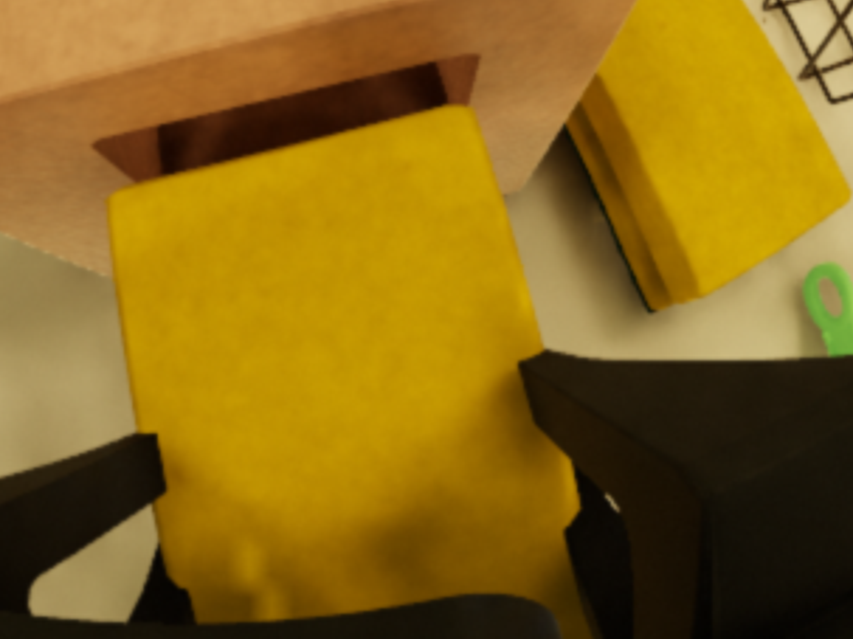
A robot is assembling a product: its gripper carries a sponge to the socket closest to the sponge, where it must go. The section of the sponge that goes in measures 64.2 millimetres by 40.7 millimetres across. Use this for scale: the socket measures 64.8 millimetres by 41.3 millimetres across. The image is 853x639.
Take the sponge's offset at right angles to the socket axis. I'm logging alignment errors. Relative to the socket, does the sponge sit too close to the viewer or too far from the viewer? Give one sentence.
It sits too far from the viewer.

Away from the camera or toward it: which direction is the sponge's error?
Away from the camera.
